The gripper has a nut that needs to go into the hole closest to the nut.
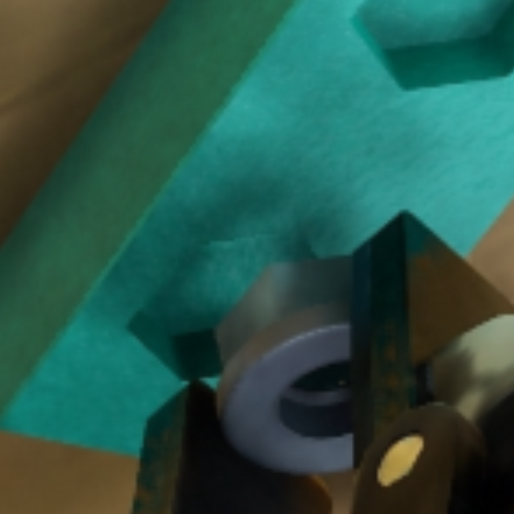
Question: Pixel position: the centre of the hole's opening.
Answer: [236, 308]
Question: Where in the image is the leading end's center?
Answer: [310, 315]
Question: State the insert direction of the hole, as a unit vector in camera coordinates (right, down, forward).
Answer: [-0.30, -0.55, 0.78]
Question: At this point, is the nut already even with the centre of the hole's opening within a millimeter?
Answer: no
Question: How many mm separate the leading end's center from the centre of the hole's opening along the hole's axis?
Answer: 8 mm
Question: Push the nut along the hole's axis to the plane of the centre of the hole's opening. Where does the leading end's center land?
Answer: [290, 264]
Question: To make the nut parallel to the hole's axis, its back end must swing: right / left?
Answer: right
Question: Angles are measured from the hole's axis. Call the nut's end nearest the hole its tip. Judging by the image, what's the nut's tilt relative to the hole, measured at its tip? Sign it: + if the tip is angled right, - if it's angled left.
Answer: 4°
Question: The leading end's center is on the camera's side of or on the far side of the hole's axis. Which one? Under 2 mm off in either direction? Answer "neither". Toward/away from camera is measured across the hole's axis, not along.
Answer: camera's side
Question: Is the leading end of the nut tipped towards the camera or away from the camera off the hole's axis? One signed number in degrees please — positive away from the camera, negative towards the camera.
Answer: 0
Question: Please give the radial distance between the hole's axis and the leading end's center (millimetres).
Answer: 8 mm
